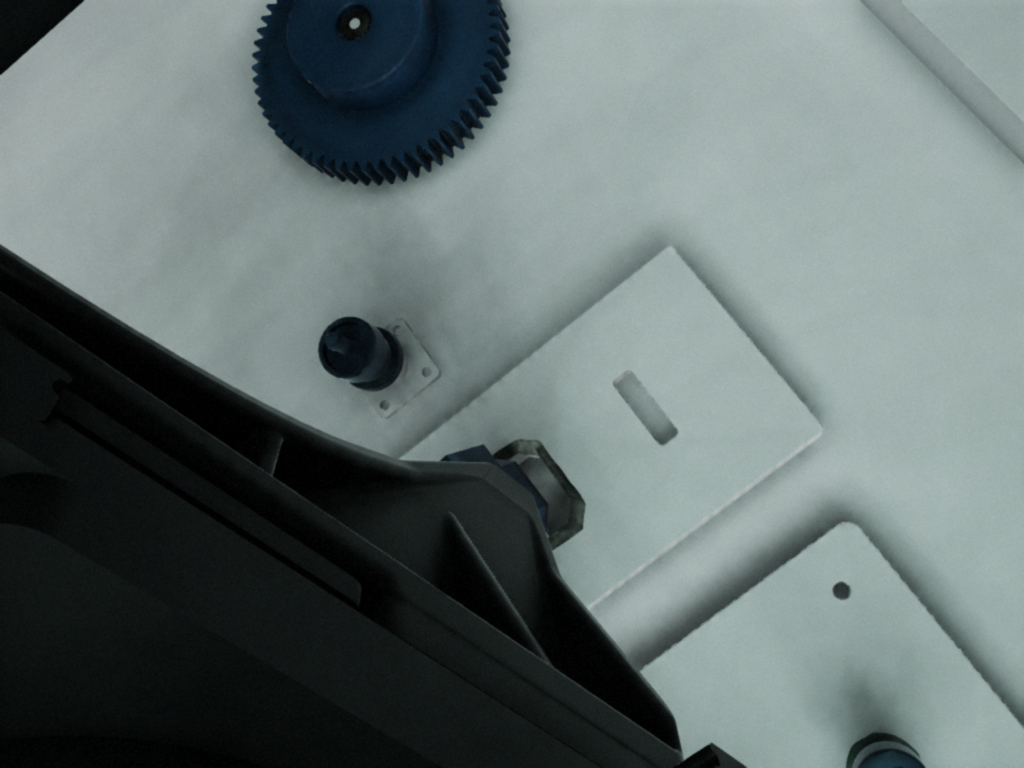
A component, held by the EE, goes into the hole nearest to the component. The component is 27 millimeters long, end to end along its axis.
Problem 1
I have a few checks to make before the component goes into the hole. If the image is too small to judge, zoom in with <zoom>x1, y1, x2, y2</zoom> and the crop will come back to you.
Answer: <zoom>460, 400, 610, 550</zoom>
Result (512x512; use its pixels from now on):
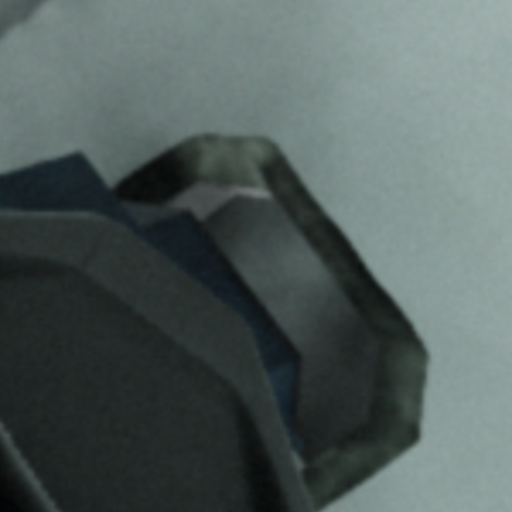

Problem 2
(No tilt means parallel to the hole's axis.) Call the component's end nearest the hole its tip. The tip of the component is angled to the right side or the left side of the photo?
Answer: It is angled to the right side.

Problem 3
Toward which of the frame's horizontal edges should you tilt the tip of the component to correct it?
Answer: Toward the bottom edge

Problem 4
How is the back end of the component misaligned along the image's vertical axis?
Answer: Tilted down

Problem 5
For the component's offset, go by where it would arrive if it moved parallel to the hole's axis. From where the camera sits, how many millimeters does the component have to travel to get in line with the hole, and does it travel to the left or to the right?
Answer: 3.0 mm, to the right

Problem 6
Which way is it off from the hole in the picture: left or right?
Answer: Left

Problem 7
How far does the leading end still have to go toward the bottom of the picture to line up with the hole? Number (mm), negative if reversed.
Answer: -1.0

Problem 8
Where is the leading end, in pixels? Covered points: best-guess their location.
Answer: (194, 326)

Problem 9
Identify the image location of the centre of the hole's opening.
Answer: (259, 313)

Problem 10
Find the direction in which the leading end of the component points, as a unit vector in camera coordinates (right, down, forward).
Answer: [0.40, -0.07, 0.91]

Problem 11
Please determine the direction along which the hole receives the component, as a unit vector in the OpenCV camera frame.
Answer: [0.26, 0.16, 0.95]

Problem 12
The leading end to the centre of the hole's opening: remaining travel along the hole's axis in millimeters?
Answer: Can't tell exactly when looking along the axis: about 0 to 14 mm. A look from the side would help.

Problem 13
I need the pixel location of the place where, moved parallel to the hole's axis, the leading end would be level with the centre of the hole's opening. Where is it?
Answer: (212, 330)
